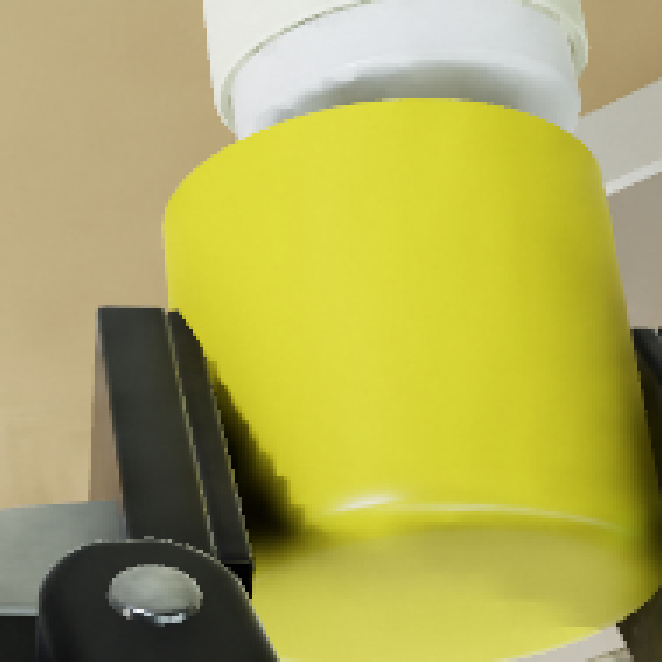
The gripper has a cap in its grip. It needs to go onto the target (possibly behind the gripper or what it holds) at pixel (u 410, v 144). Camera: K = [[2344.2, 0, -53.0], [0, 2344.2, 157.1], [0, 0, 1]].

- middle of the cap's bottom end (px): [380, 211]
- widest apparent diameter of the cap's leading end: 442 px
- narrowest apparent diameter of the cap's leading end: 211 px
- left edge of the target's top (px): [240, 169]
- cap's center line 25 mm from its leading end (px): [423, 539]
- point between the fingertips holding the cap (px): [391, 431]
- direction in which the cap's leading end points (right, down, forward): [-0.02, -0.86, 0.51]
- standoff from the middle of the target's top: 4.9 mm
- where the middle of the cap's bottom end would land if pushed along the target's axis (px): [371, 151]
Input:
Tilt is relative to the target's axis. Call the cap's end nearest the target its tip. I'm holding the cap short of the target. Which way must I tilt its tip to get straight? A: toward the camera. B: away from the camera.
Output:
A
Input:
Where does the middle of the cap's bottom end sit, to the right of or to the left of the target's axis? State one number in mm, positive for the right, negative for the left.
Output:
-2.8
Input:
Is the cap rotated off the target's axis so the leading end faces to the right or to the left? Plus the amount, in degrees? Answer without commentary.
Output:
right, 1°
